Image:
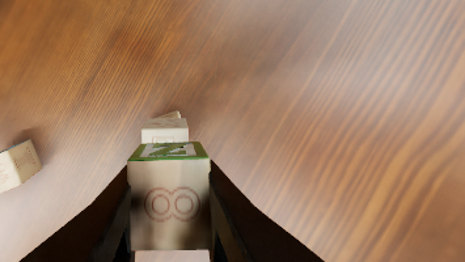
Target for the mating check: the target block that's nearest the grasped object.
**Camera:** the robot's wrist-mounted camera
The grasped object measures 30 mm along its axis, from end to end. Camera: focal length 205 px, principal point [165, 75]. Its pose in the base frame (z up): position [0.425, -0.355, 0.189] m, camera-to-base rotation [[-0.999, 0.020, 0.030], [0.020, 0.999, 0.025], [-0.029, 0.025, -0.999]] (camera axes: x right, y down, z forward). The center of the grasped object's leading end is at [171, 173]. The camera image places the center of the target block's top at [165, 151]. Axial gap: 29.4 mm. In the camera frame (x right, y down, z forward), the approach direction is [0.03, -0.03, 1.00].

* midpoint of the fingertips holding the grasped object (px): [170, 172]
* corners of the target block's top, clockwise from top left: [140, 129], [189, 128], [189, 174], [141, 174]
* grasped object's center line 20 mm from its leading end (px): [170, 191]
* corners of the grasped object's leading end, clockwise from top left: [140, 143], [199, 141], [203, 205], [142, 206]
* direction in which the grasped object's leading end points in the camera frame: [0.05, 0.12, 0.99]
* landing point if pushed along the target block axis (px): [171, 150]
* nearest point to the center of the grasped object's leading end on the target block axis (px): [163, 174]

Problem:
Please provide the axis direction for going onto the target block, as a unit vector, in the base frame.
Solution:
[0.00, 0.00, -1.00]

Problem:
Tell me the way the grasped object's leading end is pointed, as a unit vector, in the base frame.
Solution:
[-0.02, 0.15, -0.99]

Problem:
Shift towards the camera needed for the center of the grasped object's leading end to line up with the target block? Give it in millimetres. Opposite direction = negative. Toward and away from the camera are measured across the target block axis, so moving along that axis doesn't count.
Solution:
-1.0

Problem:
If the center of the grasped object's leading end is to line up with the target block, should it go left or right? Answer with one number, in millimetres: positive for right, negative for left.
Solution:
-3.7

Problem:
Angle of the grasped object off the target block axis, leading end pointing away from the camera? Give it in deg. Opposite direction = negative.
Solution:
8

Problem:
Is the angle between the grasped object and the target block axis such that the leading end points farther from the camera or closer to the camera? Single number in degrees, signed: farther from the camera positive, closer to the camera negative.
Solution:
8

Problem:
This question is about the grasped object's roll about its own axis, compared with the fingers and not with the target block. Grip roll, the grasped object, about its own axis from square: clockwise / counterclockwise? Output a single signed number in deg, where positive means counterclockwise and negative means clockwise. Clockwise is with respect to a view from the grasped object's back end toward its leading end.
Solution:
2

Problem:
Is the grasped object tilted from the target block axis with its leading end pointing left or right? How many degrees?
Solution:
1° right
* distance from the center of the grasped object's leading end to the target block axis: 3.8 mm
